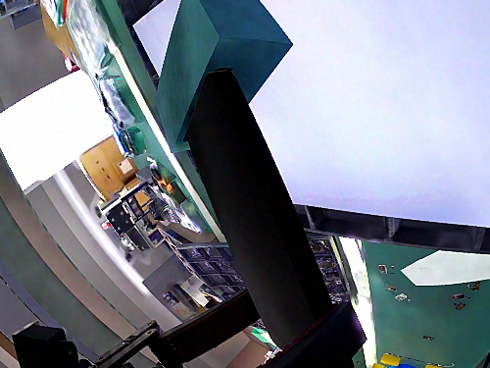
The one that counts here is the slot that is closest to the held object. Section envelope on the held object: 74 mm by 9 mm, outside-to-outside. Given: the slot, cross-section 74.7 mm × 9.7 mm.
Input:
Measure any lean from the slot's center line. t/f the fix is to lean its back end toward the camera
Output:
true
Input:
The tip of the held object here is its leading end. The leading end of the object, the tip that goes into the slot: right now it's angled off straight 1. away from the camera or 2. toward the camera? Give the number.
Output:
2
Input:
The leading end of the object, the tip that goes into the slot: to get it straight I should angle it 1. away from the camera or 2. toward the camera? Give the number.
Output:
1
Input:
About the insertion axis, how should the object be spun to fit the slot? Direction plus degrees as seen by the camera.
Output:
CW 7°
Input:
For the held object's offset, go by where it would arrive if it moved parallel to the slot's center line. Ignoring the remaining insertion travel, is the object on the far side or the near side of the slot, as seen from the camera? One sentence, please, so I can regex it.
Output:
It is on the near side.
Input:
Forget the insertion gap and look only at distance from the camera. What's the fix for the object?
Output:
Move it away from the camera.
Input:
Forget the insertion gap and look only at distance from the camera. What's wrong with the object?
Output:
Too close to the camera.
